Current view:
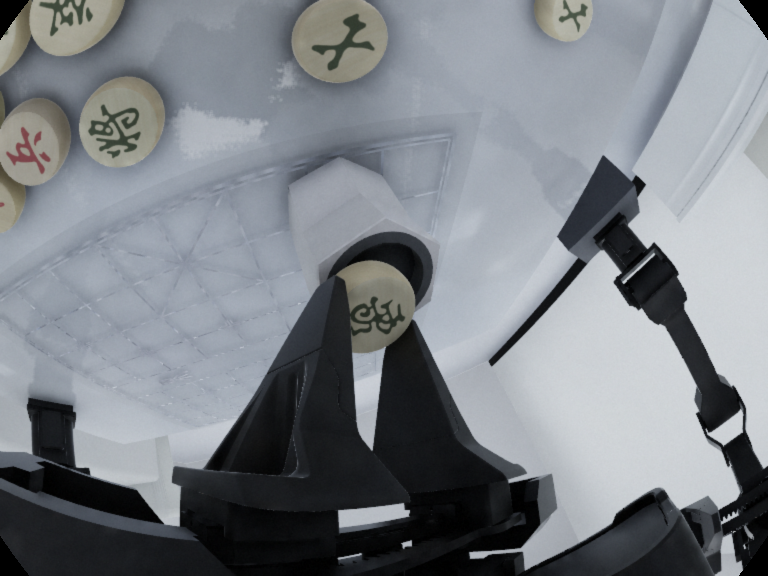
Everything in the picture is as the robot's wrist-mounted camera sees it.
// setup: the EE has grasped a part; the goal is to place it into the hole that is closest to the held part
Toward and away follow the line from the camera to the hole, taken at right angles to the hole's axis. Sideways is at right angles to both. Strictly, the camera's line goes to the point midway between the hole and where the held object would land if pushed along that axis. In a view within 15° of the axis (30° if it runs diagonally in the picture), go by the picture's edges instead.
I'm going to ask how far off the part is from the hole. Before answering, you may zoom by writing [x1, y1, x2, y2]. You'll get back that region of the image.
[240, 150, 490, 400]
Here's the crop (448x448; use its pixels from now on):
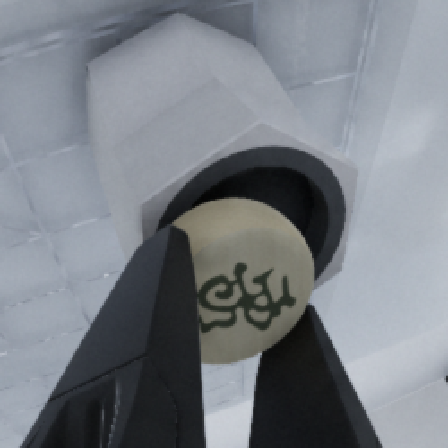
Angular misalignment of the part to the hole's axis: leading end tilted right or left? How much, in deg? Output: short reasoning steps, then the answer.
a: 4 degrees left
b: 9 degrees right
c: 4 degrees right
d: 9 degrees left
Leading end at [218, 267]
10 mm back along its center line: [236, 292]
If it were straight, that would be at [234, 295]
The difference has a component of 3.3 px right
At about 4.81 px/mm, that's 3.3 / 4.81 = 0.7 mm
Its back end leans asin(0.7 / 10) = 4° that way, so its leading end points left
=> a
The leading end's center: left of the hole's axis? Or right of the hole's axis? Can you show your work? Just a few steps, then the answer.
Leading end at [218, 267], hole at [254, 242]
Gap along the axis ≈ 1.6 mm
Pushed straight in, it lands at [215, 263]
Its miss has a component of 43.7 px left
Scale that way ≈ 4.47 px/mm
Offset = 43.7 / 4.47 = 9.8 mm
=> left
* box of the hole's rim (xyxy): [172, 166, 328, 308]
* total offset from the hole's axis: 9.8 mm
